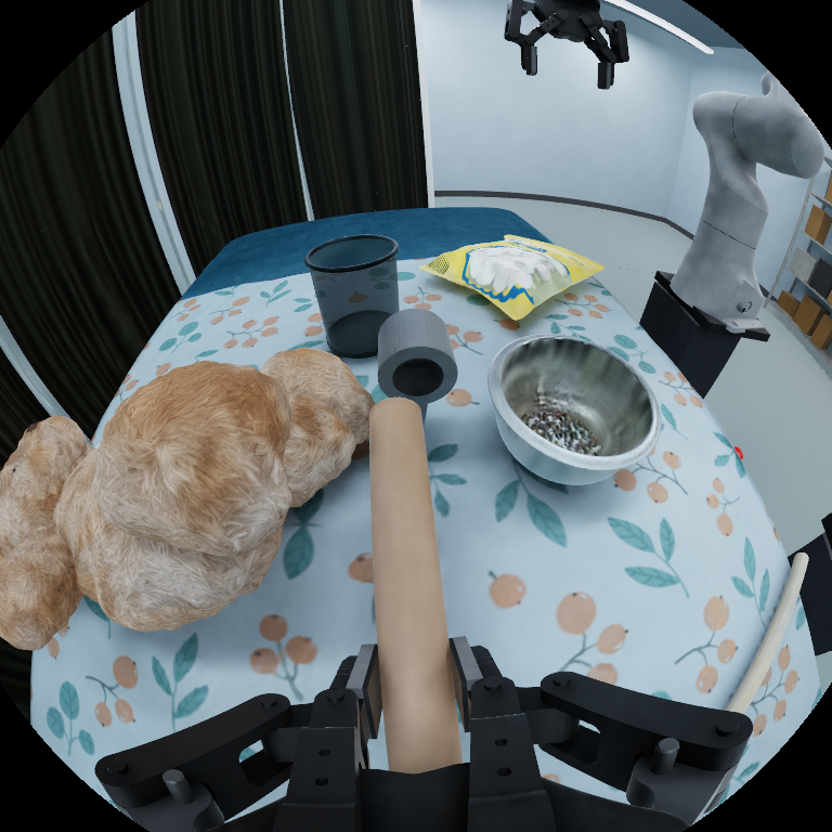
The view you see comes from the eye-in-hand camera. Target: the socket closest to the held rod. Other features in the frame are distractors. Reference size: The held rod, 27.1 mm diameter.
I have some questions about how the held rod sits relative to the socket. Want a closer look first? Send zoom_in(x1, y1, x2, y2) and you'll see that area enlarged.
zoom_in(240, 340, 540, 640)
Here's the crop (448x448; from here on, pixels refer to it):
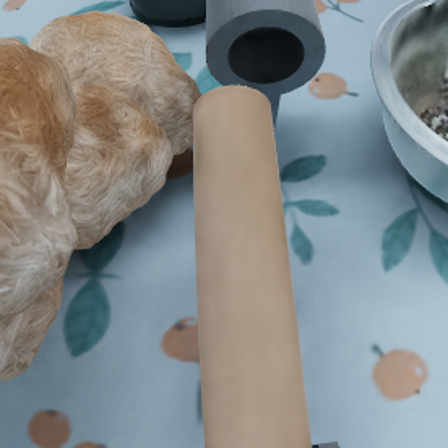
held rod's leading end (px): (231, 108)
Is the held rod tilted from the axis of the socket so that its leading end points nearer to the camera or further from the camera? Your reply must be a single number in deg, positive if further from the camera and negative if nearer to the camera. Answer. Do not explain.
-3
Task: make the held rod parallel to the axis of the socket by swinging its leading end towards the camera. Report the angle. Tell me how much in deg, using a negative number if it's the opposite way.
-3
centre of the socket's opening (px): (266, 56)
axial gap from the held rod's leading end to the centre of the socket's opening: 32.8 mm
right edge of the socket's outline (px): (304, 53)
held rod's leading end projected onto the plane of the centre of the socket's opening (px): (229, 46)
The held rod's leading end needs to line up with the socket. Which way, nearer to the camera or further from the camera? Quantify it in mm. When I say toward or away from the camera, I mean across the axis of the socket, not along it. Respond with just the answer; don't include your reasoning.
6.8 mm further
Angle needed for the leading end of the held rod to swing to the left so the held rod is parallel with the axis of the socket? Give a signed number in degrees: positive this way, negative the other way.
-1
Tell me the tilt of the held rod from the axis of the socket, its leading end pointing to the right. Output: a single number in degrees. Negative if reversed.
-1
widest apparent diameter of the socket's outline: 77 px
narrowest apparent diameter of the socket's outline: 56 px
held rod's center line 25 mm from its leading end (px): (235, 169)
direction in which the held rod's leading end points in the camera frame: [-0.09, -0.79, 0.61]
